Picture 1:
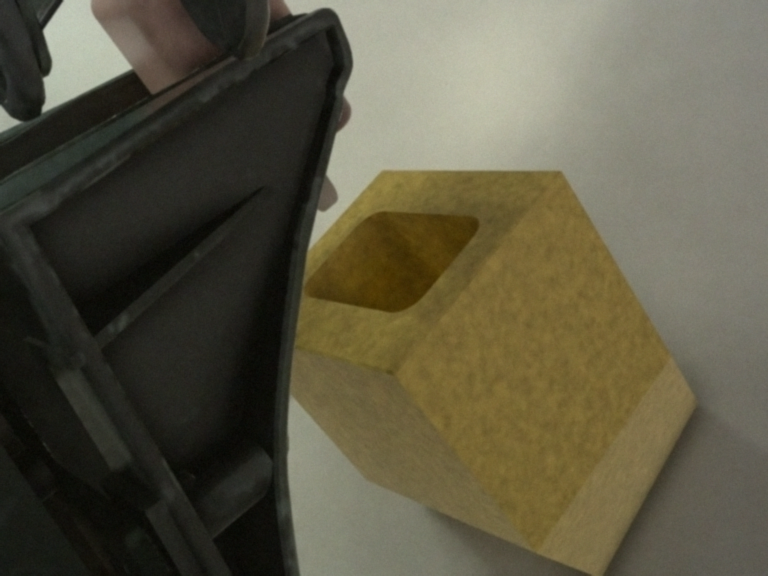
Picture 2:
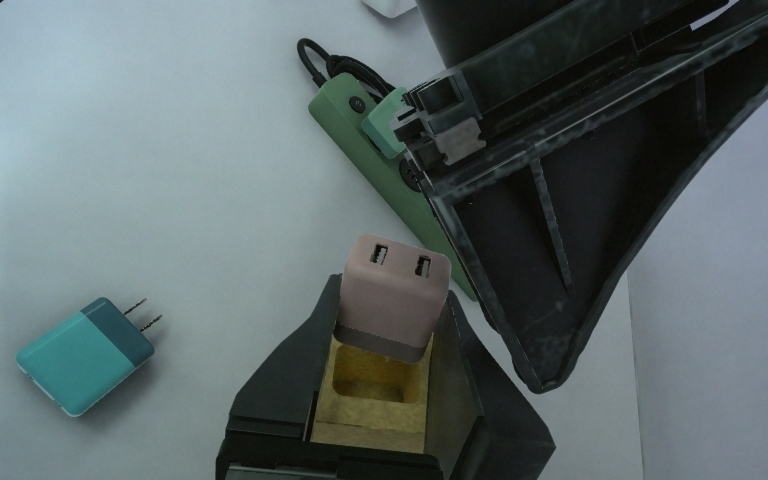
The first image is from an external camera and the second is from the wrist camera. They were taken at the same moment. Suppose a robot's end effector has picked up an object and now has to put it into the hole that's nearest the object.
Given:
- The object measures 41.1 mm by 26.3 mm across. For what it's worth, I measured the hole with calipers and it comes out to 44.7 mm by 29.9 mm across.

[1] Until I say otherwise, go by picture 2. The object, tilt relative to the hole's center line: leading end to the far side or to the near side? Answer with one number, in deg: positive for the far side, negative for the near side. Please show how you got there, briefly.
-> Leading end at (374, 354)
50 mm back along its center line: (395, 279)
If it were straight, that would be at (396, 284)
The difference has a component of 4.2 px to the far side
At about 1.76 px/mm, that's 4.2 / 1.76 = 2.4 mm
Its rear end leans asin(2.4 / 50) = 3° that way, so its leading end points to the near side
Final answer: -3

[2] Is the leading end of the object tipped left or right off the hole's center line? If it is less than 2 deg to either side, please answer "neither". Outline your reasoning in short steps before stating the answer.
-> Leading end at (374, 354)
50 mm back along its center line: (395, 279)
If it were straight, that would be at (396, 284)
The difference has a component of 2.3 px left
At about 2.47 px/mm, that's 2.3 / 2.47 = 0.9 mm
Its rear end leans asin(0.9 / 50) = 1° that way, so its leading end points right
Final answer: neither

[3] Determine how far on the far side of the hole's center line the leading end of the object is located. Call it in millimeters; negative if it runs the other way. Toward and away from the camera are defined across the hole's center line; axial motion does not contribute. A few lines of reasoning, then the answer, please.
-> Picture 2: leading end at (374, 354), hole at (377, 372)
Picture 1: leading end at (318, 202), hole at (387, 257)
Let g be the gap along the axis, d the offset away from picture 2's camera, and s the offset to the right in picture 2
s ≈ -4.0 mm
In picture 2 it looks 7.4 mm out along the axis: 0.55 g + 0.84 d + 0.01 s = 7.4
In picture 1 it looks 19.1 mm out along the axis: 0.89 g + 0.1 d - 0.45 s = 19.1
Solving: g = 19.9 mm, d = -4.2 mm
Final answer: -4.2

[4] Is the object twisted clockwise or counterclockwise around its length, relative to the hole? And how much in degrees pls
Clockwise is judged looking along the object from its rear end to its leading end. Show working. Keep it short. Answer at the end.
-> Across its leading end, its midline runs from (360, 350) to (388, 358)
Matched to the hole, that would run from (359, 352) to (389, 356)
So it's rolled about 11° clockwise
Final answer: 11 deg clockwise
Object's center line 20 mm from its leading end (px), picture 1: (268, 129)
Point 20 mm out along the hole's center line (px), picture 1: (338, 192)
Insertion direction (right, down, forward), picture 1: [0.53, 0.70, 0.47]
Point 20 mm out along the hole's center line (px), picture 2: (384, 350)
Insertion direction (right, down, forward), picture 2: [-0.19, 0.74, 0.65]
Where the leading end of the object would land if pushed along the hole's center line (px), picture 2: (367, 376)
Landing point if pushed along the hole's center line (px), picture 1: (366, 265)

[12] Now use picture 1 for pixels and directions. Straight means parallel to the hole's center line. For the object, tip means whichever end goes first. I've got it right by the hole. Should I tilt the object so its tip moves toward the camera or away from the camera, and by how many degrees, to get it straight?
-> Tip away from the camera, 2°

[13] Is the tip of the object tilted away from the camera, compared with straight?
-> No
